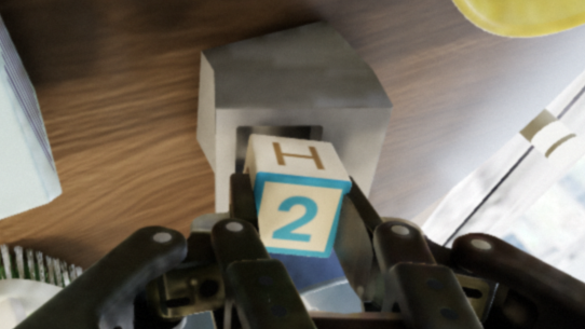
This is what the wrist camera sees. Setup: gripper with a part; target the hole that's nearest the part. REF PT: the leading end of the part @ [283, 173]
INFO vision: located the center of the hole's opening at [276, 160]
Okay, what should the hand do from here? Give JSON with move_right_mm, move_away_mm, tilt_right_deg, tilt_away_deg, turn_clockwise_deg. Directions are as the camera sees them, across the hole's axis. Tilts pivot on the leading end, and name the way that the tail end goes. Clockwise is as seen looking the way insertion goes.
{"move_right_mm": -1.5, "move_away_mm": 0.4, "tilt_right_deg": -2, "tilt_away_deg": 11, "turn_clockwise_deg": -7}
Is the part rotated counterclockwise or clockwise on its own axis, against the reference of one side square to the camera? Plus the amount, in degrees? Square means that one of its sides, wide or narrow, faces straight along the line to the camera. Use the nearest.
Clockwise, 25°
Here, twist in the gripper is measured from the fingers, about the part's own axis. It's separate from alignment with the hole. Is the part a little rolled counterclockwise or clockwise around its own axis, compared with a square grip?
Clockwise
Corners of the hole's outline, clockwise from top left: [236, 126], [323, 125], [312, 191], [234, 192]
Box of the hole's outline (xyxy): [234, 125, 323, 192]
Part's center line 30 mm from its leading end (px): [295, 217]
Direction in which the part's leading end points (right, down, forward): [-0.02, -0.50, 0.86]
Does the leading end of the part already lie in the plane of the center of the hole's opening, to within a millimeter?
No
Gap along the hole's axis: 9 mm
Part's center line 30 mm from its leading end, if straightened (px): [293, 231]
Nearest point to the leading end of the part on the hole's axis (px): [279, 175]
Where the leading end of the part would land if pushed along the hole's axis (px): [280, 159]
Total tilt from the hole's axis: 11°
